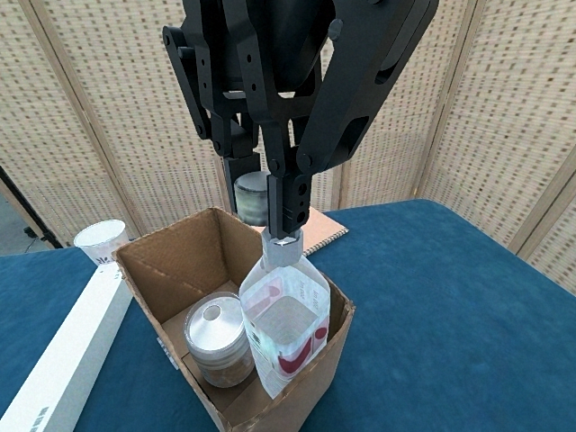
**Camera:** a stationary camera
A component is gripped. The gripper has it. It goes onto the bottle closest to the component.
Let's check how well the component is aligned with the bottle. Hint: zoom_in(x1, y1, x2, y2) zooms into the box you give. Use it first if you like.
zoom_in(190, 150, 330, 290)
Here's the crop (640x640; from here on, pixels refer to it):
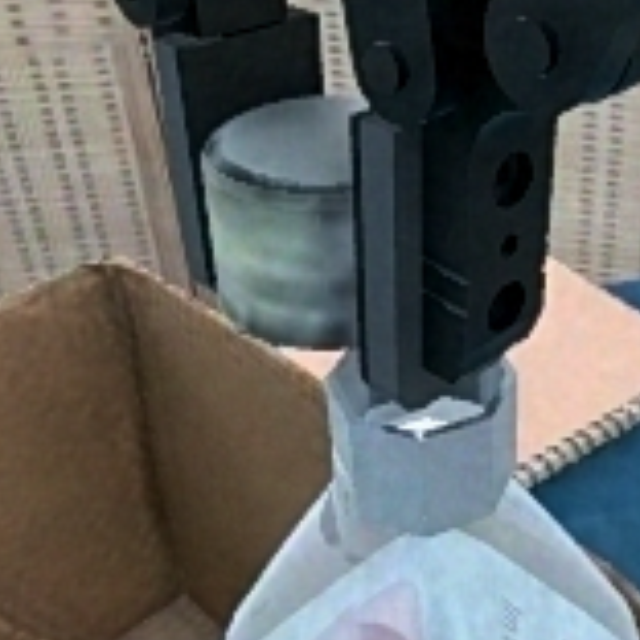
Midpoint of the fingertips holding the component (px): (344, 277)
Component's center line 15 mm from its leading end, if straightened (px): (327, 184)
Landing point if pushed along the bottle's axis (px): (346, 354)
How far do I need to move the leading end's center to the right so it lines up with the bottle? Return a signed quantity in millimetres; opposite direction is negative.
10.0
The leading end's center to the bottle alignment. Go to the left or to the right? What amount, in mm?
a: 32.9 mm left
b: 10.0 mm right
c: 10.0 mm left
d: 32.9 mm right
b
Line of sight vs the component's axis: 60°
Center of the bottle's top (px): (420, 374)
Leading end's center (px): (338, 284)
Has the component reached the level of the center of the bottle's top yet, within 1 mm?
No
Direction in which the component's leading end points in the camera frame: [0.00, 0.85, 0.52]
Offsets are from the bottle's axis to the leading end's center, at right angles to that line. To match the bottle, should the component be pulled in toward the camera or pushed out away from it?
Pulled in
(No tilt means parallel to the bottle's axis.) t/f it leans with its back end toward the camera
false
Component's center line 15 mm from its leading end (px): (331, 182)
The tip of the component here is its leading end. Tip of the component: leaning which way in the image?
Left
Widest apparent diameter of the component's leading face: 241 px
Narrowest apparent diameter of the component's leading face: 122 px
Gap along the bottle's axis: 11.8 mm
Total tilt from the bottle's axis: 3°
